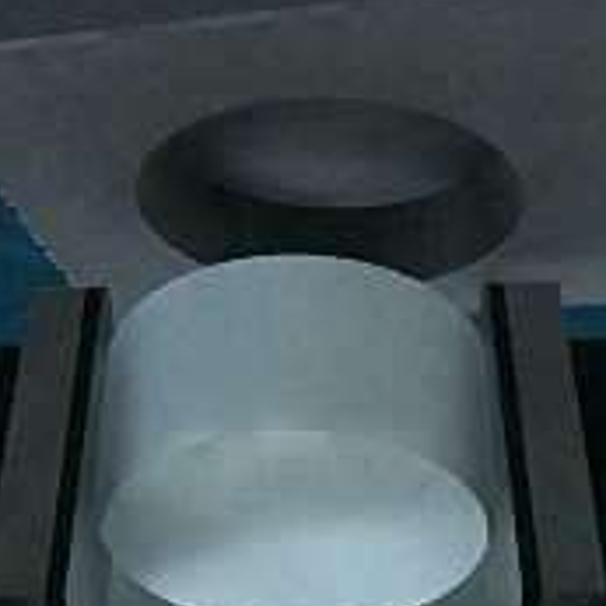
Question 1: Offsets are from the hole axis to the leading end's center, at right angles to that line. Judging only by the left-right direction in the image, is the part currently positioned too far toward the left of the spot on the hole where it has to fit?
Yes
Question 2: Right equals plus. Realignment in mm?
2 mm
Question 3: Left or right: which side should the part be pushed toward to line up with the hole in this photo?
right
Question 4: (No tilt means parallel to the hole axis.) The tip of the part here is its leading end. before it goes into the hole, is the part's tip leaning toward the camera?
no
